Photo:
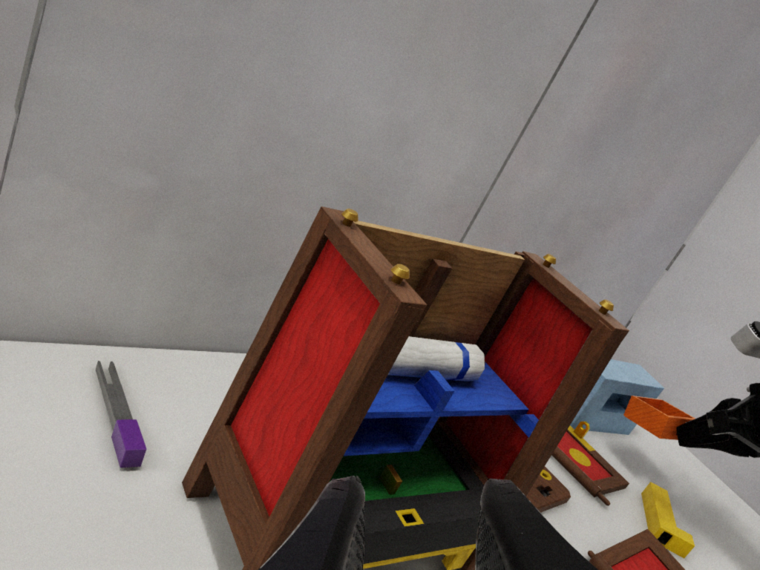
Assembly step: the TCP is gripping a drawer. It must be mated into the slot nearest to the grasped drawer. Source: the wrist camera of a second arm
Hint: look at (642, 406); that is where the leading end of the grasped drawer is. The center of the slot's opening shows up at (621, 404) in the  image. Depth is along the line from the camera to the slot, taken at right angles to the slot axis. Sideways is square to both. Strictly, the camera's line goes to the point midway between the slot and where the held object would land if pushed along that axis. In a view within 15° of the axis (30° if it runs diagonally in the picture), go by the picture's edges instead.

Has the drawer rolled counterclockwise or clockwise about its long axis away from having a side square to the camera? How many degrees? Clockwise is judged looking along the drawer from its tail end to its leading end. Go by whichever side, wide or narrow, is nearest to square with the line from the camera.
Counterclockwise, 15 deg
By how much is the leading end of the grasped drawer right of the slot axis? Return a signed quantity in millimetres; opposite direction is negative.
+14.7
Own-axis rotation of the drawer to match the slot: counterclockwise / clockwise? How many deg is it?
Clockwise, 1 deg
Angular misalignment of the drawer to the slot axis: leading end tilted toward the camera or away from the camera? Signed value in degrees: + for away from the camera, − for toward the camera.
+6
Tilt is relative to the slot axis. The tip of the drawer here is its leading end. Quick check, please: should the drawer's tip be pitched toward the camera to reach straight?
Yes
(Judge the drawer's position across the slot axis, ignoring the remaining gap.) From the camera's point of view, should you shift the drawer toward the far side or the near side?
The far side
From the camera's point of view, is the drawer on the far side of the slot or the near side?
The near side
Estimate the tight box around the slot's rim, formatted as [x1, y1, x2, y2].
[599, 392, 642, 414]
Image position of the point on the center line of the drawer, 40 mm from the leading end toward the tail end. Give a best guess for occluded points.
(671, 424)
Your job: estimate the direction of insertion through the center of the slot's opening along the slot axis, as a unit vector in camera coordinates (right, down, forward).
[-0.36, -0.53, 0.77]
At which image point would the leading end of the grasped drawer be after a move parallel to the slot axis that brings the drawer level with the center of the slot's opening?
(627, 392)
